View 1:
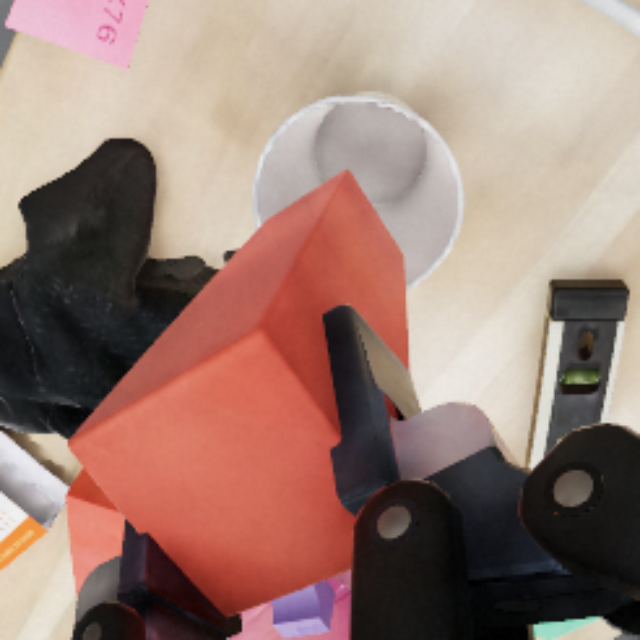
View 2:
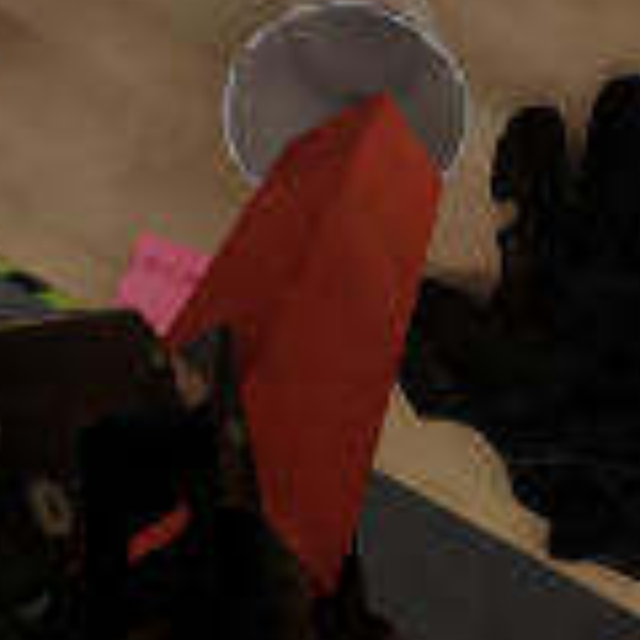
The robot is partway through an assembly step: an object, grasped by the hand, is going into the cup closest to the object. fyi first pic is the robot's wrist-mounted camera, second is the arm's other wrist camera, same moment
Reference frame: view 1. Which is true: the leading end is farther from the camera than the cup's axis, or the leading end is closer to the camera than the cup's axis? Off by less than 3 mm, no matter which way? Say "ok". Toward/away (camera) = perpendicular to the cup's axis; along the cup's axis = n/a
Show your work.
View 1: leading end at [334, 238], cup at [355, 204]
View 2: leading end at [365, 162], cup at [344, 121]
Let g be the gap along the axis, d the offset away from view 1's camera, and s the offset to the right in view 1
s ≈ -3.6 mm
In view 1 it looks 13.5 mm out along the axis: 0.32 g + 0.95 d + 0.02 s = 13.5
In view 2 it looks 10.8 mm out along the axis: 0.43 g + 0.1 d - 0.9 s = 10.8
Solving: g = 15.5 mm, d = 9.1 mm
Final answer: Farther
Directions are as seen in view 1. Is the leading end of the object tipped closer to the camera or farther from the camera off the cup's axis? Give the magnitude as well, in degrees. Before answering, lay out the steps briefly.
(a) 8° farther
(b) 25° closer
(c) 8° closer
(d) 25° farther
If it were straight, the object would be seen about 22° from end-on
It's seen about 14° from end-on
Its rear end leans 22 - 14 = 8° closer to the camera, so its leading end points farther from the camera
Final answer: a
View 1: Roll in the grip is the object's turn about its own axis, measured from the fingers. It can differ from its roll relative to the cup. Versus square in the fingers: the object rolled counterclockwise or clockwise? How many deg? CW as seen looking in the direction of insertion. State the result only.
Counterclockwise, 1°
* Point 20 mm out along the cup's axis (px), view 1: [350, 222]
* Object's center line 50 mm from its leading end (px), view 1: [318, 280]
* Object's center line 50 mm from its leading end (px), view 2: [328, 245]
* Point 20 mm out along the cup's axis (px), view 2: [338, 150]
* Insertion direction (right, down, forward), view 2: [0.12, -0.47, 0.87]
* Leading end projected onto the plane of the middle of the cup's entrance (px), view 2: [368, 139]
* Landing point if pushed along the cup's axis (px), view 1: [339, 223]
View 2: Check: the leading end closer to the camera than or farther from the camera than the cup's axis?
Farther
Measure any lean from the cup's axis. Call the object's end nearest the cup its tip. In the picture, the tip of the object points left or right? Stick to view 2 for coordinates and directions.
right
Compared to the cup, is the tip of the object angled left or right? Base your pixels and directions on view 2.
Right.
